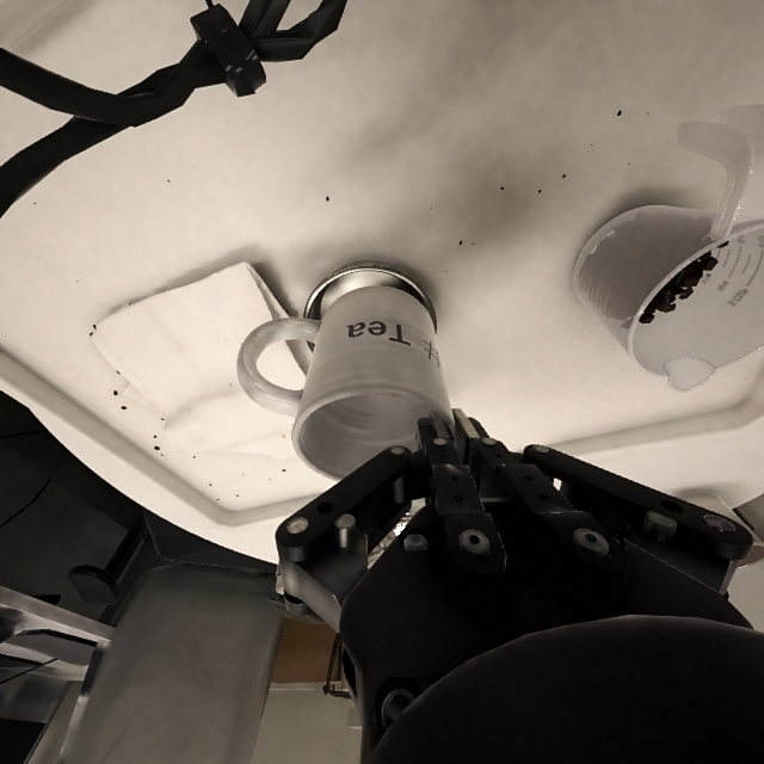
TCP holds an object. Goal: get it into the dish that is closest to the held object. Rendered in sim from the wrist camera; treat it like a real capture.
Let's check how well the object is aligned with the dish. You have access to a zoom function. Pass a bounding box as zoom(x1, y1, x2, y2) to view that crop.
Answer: zoom(230, 220, 490, 480)
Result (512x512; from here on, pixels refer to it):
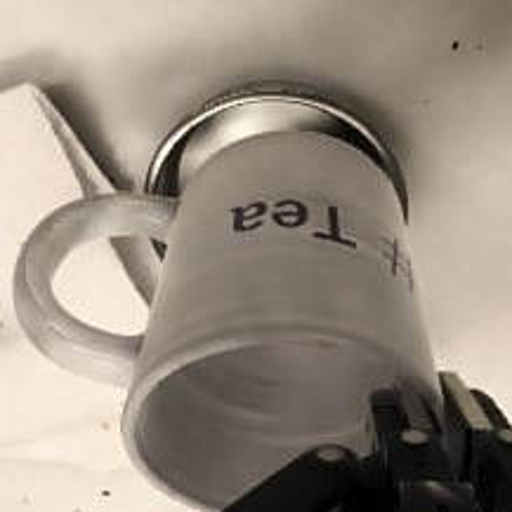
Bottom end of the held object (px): [290, 232]
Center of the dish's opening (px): [276, 222]
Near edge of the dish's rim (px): [281, 101]
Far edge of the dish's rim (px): [271, 315]
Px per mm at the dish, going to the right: 2.7
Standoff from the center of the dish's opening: 6 mm
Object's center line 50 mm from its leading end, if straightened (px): [287, 317]
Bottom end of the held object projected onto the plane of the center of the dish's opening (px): [290, 224]

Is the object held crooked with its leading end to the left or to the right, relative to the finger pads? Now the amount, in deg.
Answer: 0 degrees

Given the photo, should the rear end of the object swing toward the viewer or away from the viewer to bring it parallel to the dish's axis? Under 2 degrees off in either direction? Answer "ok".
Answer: Toward
